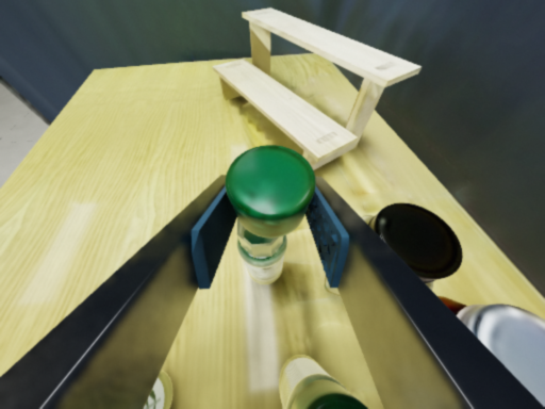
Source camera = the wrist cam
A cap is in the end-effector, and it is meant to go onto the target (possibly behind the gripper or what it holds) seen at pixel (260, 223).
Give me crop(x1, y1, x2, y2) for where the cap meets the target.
crop(180, 140, 330, 290)
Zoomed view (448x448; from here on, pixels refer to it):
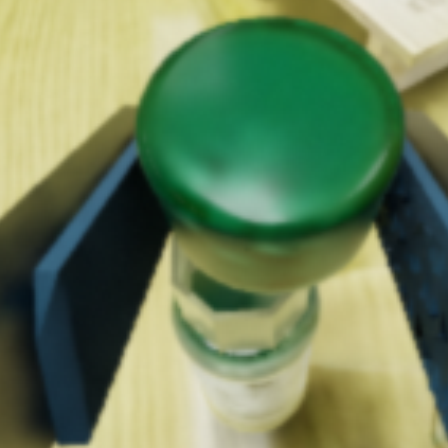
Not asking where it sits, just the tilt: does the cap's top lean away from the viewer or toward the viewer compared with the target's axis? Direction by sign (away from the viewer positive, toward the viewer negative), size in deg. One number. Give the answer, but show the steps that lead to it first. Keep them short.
If it were straight, the cap would be seen about 33° from end-on
It's seen about 28° from end-on
Its top leans 33 - 28 = 5° toward the viewer, so its leading end points away from the viewer
=> -5
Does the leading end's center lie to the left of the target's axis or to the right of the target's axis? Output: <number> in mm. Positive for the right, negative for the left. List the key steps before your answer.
Leading end at (271, 194), target at (239, 251)
Gap along the axis ≈ 19.9 mm
Pushed straight on, it lands at (271, 249)
Its miss has a component of 32.1 px to the right
Scale that way ≈ 5.1 px/mm
Offset = 32.1 / 5.1 = 6.3 mm
=> 6.3
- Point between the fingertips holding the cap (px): (272, 161)
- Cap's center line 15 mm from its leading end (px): (270, 144)
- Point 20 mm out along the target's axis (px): (233, 196)
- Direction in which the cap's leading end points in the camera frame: [0.00, 0.47, 0.88]
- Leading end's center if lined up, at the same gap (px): (233, 196)
